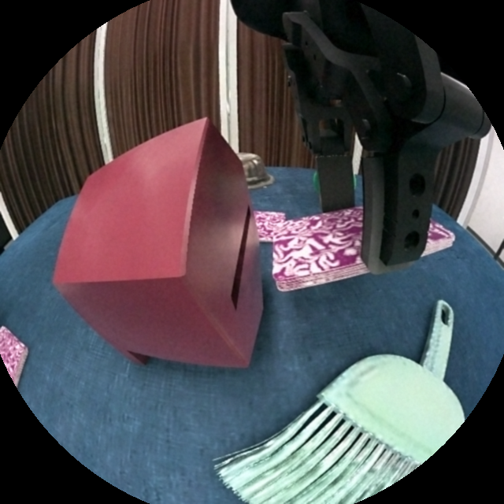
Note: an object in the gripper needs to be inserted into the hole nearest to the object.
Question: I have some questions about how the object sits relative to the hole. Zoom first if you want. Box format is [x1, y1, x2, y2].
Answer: [170, 150, 380, 360]
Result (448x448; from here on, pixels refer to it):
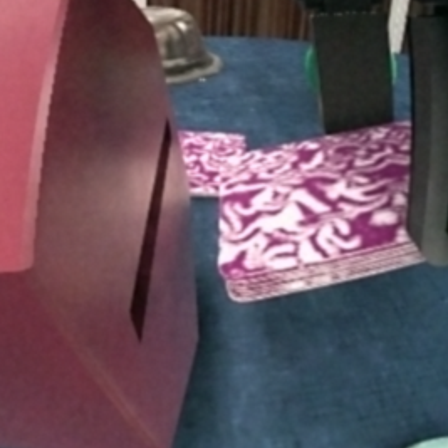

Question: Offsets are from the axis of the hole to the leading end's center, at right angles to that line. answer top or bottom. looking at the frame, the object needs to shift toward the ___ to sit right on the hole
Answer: top

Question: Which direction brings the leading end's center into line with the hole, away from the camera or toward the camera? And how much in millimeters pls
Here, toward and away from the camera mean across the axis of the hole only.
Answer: toward, 19.2 mm

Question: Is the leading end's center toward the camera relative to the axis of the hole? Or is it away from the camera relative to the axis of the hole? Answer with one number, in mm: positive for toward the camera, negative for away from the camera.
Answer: -19.2

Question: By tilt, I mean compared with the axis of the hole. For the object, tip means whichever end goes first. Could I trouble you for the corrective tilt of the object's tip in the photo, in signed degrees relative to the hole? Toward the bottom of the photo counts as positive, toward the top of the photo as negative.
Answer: -5°

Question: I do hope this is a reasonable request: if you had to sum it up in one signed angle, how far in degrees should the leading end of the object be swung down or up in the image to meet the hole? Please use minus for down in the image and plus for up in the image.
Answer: +5°

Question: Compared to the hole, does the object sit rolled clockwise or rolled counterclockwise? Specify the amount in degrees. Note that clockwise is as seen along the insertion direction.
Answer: clockwise, 10 degrees

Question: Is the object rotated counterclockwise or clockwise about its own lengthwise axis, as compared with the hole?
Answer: clockwise

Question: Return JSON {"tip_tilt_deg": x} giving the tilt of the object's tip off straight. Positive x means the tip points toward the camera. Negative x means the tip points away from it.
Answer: {"tip_tilt_deg": -2}

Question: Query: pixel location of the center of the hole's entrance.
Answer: (157, 196)

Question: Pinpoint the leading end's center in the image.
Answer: (220, 211)

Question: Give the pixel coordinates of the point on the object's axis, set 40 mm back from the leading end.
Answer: (385, 176)

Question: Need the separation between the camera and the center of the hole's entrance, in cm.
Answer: 7.5 cm

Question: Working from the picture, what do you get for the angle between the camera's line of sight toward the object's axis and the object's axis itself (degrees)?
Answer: 84 degrees

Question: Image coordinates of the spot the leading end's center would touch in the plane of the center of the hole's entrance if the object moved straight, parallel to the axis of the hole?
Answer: (177, 216)
